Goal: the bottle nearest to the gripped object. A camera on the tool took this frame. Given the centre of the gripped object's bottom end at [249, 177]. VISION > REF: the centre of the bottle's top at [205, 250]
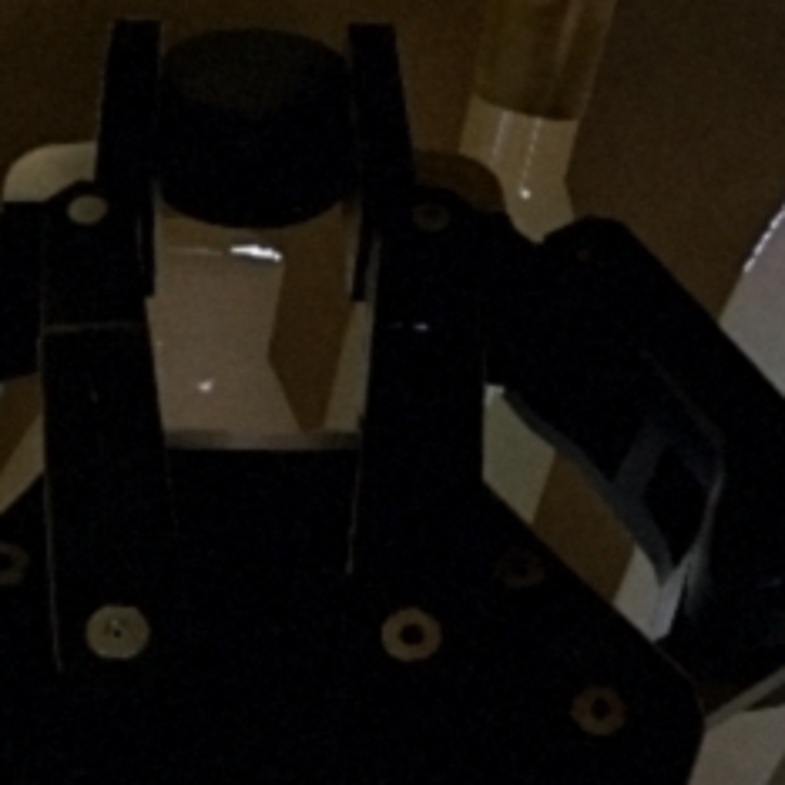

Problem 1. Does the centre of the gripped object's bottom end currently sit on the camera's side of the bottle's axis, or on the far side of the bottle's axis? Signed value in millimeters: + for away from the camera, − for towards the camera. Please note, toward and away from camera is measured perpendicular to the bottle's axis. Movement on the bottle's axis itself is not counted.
0.3
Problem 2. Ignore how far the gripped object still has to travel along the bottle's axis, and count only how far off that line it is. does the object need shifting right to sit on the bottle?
no
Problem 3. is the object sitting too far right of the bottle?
yes
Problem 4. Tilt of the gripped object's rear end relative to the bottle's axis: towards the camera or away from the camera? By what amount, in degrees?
11° towards
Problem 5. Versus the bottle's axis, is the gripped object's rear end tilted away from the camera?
No
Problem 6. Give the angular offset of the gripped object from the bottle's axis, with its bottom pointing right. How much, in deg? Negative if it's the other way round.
8
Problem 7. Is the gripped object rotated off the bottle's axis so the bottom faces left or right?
Right
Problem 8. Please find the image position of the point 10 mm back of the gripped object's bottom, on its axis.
[251, 120]
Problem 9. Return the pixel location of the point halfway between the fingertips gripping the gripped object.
[252, 74]
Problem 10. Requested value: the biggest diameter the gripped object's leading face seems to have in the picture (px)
194
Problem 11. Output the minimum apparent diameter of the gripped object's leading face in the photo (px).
99
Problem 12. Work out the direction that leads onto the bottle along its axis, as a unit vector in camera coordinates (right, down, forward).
[-0.18, 0.93, 0.32]
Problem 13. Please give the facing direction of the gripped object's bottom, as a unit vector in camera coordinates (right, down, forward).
[-0.04, 0.87, 0.49]
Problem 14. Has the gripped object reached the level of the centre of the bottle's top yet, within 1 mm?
No
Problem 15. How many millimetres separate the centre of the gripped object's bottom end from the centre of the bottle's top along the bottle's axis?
13.1 mm
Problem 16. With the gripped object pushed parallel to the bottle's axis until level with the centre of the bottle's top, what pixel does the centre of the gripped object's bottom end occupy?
[235, 255]
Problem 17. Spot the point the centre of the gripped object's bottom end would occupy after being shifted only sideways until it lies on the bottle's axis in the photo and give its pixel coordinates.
[219, 173]
